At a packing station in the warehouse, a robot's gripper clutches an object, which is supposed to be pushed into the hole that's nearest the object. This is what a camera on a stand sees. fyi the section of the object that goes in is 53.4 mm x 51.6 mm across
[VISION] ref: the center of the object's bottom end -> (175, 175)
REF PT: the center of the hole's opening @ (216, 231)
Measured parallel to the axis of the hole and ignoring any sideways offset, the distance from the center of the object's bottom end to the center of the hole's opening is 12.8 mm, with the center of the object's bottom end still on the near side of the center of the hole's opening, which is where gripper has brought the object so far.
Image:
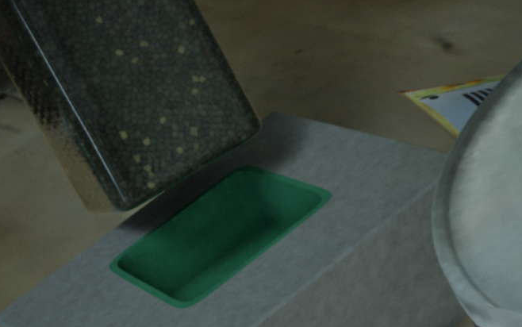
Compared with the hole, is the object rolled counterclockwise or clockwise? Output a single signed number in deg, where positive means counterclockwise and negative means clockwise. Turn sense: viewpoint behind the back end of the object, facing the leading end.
-2
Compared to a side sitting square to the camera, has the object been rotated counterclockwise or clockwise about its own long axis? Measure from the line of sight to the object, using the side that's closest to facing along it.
Counterclockwise
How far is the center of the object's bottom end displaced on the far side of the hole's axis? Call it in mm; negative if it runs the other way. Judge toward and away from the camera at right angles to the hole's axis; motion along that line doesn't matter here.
23.7
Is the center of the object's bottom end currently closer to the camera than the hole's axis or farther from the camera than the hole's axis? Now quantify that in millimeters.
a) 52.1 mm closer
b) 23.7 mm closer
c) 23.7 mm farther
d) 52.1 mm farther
c
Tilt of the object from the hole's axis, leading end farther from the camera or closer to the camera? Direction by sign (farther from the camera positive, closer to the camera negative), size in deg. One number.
-16
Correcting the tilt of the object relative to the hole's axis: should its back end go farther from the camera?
No
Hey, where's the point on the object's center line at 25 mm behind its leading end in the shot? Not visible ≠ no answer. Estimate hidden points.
(135, 104)
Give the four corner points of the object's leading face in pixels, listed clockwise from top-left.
(88, 217), (217, 141), (269, 129), (126, 214)
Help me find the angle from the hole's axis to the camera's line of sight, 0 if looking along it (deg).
66
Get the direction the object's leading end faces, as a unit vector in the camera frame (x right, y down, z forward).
[0.48, 0.87, 0.11]
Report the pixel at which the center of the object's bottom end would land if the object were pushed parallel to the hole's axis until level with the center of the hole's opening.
(194, 208)
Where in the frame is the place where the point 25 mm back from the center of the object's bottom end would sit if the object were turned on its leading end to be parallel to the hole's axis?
(136, 108)
